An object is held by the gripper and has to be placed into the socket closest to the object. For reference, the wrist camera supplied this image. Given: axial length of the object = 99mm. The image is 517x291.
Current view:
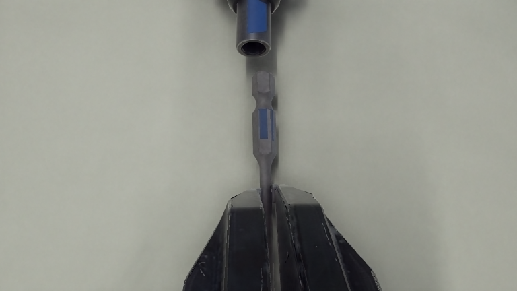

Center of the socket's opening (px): [253, 49]
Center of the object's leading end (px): [263, 74]
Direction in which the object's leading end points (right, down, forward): [-0.02, -0.98, 0.21]
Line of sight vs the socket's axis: 59°
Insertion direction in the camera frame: [0.00, -0.96, 0.28]
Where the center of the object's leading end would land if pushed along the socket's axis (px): [262, 60]

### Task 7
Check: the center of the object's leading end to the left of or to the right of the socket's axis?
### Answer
Right

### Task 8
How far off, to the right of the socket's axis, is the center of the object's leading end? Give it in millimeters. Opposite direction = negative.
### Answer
2.8

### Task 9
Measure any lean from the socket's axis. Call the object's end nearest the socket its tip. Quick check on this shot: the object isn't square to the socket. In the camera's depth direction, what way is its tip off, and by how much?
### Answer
Toward the camera, 4°

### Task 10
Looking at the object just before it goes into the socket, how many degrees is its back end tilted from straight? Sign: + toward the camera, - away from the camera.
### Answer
-4°

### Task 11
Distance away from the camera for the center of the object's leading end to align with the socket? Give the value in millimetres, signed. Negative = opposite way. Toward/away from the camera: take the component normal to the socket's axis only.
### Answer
-7.0

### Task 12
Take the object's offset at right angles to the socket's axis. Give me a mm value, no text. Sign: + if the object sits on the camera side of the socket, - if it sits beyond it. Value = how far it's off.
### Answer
-7.0

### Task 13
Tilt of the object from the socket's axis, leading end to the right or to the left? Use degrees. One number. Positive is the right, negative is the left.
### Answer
-1
